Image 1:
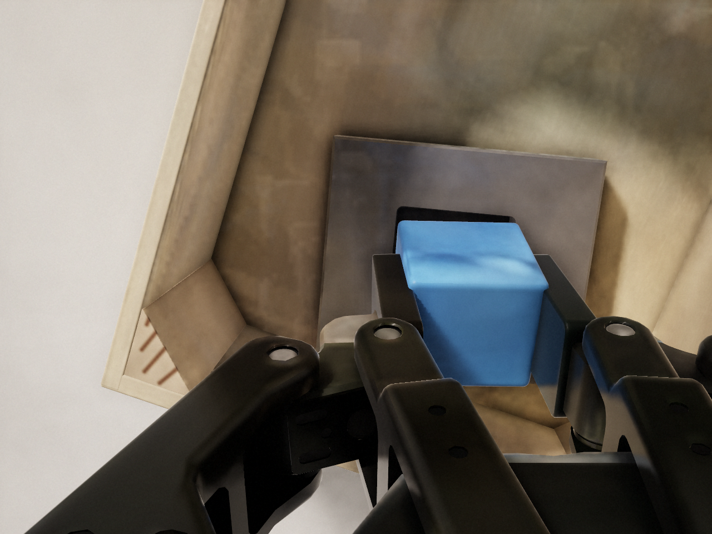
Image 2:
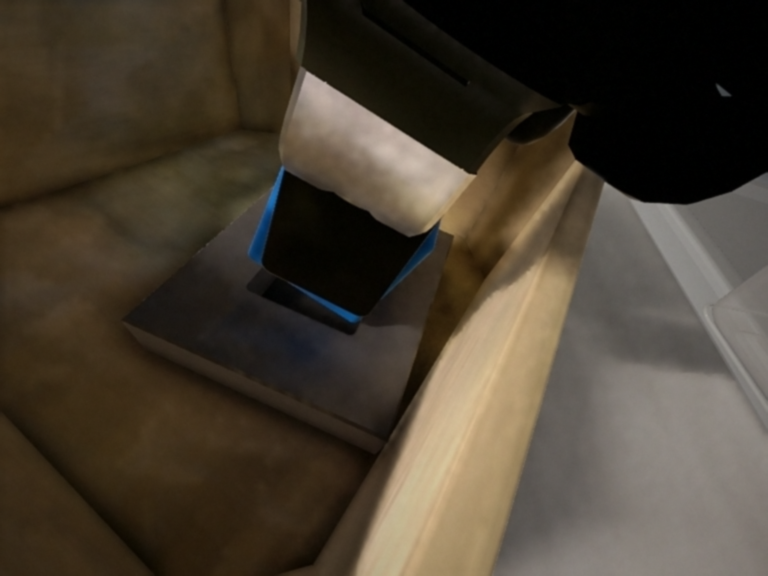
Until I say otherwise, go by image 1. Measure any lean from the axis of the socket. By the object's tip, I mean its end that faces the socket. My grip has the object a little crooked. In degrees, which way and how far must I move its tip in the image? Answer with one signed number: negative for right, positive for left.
-5°

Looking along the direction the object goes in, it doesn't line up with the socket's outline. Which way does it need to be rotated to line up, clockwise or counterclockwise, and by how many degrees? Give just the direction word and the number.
clockwise 2

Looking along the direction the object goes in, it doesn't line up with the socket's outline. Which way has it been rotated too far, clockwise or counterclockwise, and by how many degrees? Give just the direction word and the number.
counterclockwise 2

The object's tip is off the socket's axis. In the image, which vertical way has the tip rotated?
Up

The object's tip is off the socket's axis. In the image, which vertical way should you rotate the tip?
Down
